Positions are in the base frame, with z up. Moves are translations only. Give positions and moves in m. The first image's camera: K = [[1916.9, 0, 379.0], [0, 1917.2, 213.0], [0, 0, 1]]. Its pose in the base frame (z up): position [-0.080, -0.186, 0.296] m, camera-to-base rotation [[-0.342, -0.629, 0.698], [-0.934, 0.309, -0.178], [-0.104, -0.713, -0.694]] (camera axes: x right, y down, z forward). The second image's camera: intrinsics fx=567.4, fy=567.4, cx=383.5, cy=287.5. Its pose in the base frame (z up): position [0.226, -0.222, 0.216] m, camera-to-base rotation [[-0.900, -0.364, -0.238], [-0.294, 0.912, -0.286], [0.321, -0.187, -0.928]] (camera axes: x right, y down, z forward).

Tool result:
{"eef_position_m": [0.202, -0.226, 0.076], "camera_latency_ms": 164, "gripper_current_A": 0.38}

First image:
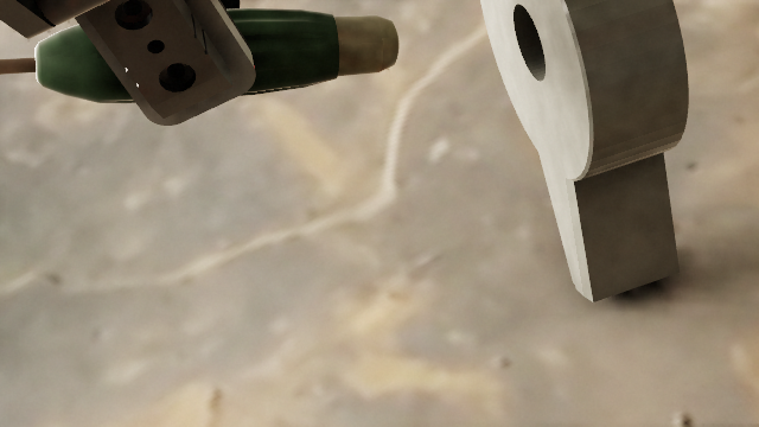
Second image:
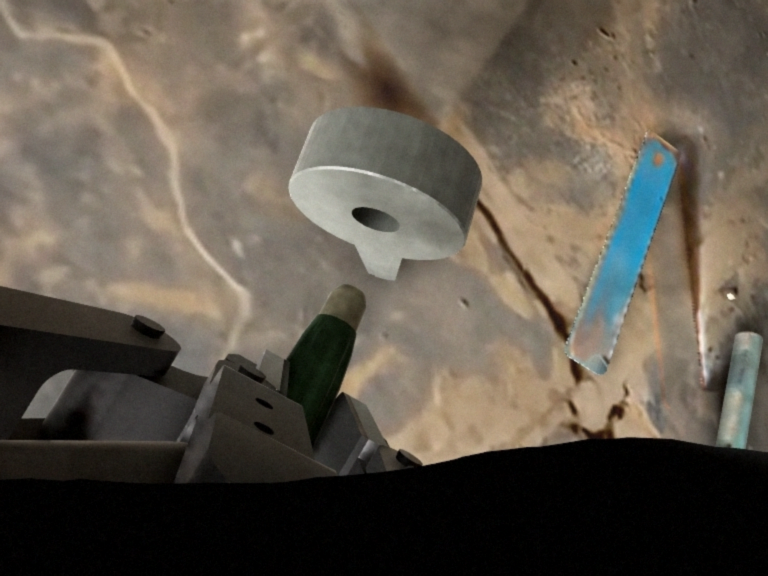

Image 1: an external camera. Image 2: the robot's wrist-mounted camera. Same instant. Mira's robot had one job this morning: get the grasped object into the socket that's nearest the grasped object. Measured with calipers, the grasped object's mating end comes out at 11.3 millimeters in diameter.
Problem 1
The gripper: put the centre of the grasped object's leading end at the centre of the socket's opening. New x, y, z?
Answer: [0.201, -0.252, 0.067]
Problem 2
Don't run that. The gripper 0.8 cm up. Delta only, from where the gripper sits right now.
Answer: [0.000, 0.000, 0.008]
